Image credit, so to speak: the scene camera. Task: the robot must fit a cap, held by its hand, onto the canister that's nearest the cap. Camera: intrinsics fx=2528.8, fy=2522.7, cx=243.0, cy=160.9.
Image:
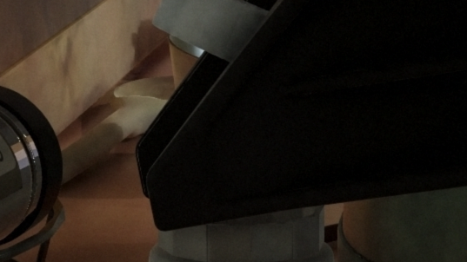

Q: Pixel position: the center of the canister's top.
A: (241, 207)
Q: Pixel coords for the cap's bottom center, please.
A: (242, 63)
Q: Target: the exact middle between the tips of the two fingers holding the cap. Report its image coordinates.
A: (145, 185)
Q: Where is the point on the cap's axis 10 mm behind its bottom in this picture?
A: (261, 19)
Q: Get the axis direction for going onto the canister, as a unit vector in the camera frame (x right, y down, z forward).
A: [0.00, 0.98, 0.21]
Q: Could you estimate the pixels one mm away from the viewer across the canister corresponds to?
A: 1.0
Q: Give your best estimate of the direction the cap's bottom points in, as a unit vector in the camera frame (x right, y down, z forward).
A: [-0.40, 0.91, 0.07]
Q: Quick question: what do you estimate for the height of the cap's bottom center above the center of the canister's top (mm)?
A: 33.1
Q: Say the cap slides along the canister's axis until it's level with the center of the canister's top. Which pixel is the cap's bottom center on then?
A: (242, 217)
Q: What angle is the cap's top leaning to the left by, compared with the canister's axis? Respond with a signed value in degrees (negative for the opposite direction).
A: -24
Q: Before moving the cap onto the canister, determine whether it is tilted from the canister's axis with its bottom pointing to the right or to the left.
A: left
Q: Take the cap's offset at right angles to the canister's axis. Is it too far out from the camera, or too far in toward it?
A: Too far in toward the camera, 9.3 mm.
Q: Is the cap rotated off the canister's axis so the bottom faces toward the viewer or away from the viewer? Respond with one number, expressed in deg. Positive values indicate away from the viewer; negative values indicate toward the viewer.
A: -7
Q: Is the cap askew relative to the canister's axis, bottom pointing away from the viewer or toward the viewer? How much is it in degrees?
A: 7° toward
